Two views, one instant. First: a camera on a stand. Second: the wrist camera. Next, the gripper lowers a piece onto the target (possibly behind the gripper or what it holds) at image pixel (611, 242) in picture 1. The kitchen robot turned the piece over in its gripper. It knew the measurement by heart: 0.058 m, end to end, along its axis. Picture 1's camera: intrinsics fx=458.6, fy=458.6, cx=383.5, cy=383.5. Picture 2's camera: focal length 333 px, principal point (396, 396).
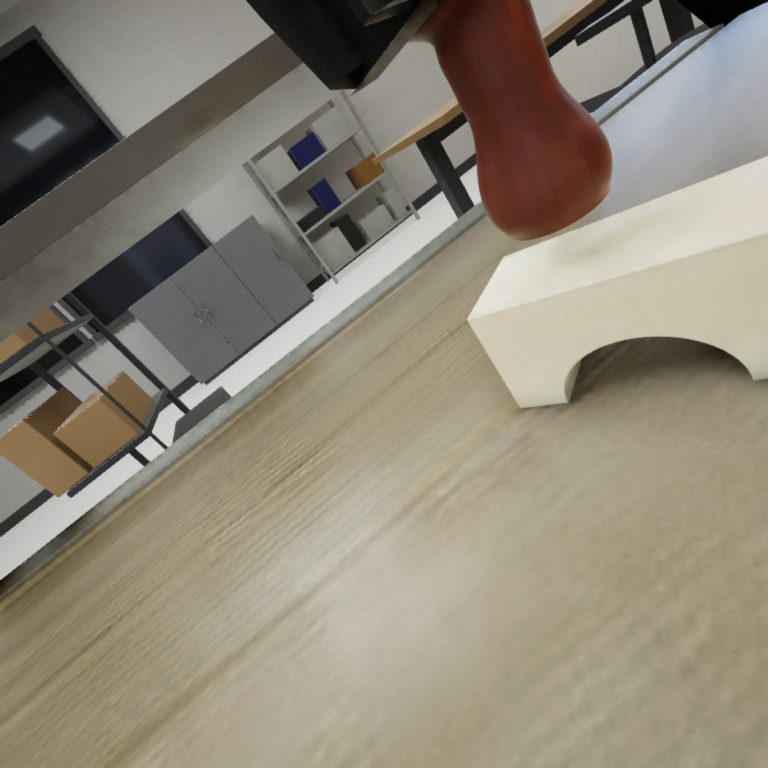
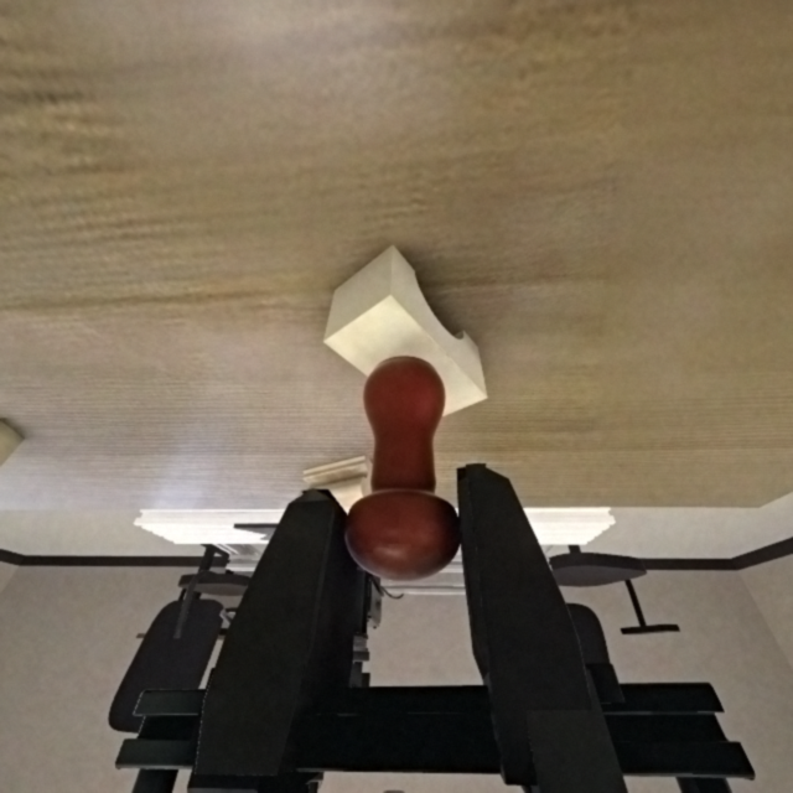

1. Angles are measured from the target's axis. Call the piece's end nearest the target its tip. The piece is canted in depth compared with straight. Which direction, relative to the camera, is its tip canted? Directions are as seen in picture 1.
Away from the camera
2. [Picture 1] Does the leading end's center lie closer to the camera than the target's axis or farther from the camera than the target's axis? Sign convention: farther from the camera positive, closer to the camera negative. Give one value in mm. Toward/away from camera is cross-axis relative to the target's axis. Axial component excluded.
+5
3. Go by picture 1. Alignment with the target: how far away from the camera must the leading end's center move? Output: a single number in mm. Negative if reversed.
-5
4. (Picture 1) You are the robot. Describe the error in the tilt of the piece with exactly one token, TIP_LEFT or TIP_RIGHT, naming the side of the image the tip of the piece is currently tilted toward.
TIP_LEFT
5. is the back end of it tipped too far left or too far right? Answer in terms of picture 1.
right
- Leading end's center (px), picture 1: (556, 211)
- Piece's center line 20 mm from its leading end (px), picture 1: (518, 120)
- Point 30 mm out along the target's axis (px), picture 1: (552, 99)
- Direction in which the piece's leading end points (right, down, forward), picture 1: [0.54, 0.71, 0.45]
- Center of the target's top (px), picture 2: (412, 373)
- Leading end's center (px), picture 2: (404, 377)
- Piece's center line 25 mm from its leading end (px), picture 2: (403, 446)
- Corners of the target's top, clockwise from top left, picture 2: (322, 341), (390, 294), (488, 398), (427, 424)
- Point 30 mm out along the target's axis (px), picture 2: (413, 445)
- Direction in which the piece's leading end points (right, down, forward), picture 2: [0.02, -0.82, 0.58]
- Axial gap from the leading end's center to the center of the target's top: 10 mm
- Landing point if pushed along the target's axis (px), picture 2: (404, 356)
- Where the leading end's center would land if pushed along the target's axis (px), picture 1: (574, 249)
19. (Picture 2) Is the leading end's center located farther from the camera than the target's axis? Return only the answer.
No
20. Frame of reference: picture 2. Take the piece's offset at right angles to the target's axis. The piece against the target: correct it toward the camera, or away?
away
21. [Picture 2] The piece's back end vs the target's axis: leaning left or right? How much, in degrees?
0°
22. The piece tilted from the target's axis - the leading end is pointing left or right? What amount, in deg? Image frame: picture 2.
0°
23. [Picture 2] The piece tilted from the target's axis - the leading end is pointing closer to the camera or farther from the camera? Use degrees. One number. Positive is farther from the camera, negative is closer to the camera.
-3
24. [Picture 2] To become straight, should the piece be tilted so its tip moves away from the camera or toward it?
It should be tilted so its tip moves away from the camera.
